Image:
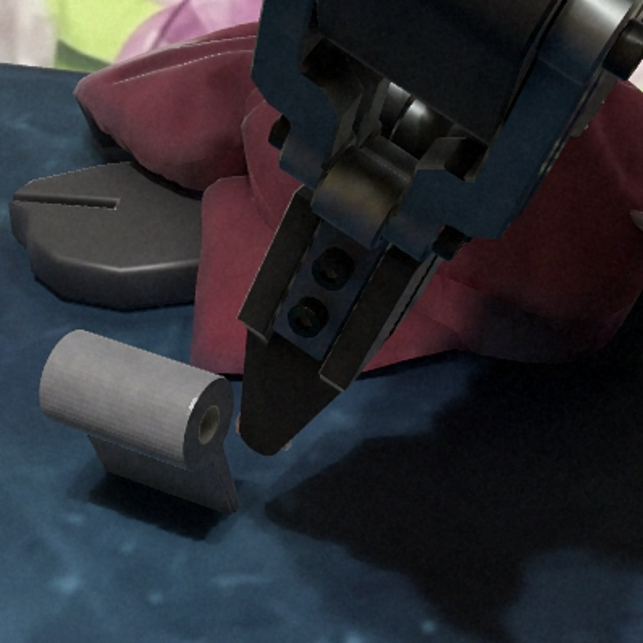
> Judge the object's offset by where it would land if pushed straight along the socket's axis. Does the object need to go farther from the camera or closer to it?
Closer to the camera, by 4.1 mm.
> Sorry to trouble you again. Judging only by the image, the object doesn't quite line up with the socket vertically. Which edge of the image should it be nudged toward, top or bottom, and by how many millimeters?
Bottom, 3.4 mm
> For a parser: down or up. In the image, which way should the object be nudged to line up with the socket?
down
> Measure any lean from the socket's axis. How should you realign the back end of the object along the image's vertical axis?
Tilt it up
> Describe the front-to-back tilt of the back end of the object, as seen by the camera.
Leaning away from the camera
